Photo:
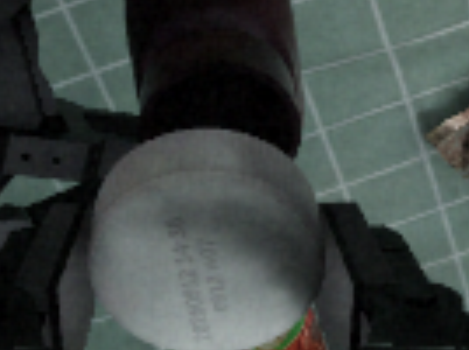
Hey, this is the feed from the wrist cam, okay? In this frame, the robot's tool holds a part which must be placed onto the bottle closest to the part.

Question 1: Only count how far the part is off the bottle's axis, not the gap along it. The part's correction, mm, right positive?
3.4 mm
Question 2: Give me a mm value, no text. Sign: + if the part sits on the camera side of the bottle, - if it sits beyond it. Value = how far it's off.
-3.2
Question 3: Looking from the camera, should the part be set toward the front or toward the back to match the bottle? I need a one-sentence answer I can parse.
It should be set toward the front.
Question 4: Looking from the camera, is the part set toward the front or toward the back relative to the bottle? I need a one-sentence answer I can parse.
It is set toward the back.
